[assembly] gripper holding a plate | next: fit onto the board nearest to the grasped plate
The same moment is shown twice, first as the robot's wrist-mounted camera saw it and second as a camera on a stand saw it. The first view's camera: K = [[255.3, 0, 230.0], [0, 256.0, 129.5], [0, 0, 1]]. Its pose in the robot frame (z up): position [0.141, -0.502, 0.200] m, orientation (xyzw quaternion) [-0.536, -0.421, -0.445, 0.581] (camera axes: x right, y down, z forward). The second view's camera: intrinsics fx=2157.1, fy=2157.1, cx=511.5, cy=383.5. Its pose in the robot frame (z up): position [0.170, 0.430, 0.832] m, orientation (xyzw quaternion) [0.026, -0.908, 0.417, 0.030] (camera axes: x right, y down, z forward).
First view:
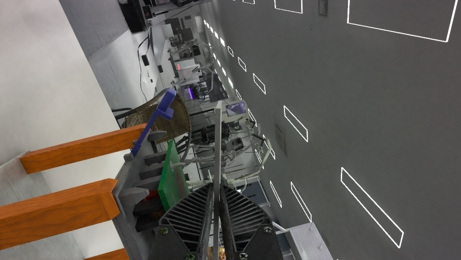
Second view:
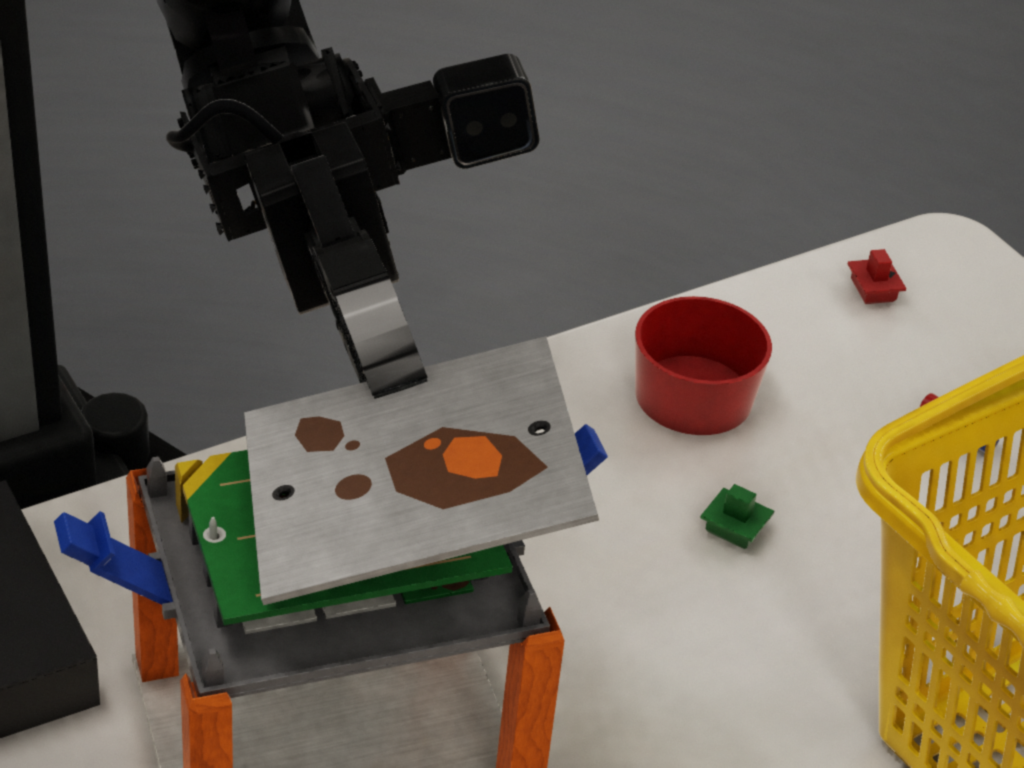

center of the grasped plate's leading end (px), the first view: [216, 177]
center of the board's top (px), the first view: [189, 219]
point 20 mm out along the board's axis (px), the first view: [209, 213]
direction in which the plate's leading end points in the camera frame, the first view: [-1.00, -0.02, -0.03]
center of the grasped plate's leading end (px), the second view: [413, 466]
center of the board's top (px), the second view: [341, 512]
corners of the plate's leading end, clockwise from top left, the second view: [246, 418], [547, 342], [599, 520], [263, 605]
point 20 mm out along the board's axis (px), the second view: [342, 480]
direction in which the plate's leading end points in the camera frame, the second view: [0.19, 0.77, 0.61]
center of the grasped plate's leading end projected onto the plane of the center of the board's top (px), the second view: [409, 523]
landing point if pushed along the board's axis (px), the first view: [181, 186]
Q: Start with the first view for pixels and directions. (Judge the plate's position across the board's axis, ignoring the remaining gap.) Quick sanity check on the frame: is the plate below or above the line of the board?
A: Above
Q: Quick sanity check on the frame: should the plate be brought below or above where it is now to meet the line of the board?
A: Below
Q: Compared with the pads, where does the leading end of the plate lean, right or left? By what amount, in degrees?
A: Can't tell exactly from this view: somewhere between 128 deg left and 69 deg left. A closer look or another angle would help.
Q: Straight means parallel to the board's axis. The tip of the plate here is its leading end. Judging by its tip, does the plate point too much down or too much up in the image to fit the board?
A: up
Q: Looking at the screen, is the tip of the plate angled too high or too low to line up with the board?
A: Too high
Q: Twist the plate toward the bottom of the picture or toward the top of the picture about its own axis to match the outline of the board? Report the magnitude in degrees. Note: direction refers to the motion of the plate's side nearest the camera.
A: 9 deg down
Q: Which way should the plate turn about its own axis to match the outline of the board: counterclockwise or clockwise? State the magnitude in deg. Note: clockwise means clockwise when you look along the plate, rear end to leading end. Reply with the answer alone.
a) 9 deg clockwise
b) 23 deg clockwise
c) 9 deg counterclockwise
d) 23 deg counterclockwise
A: c
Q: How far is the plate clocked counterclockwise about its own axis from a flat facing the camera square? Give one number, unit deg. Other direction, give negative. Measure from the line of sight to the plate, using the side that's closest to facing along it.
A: 19
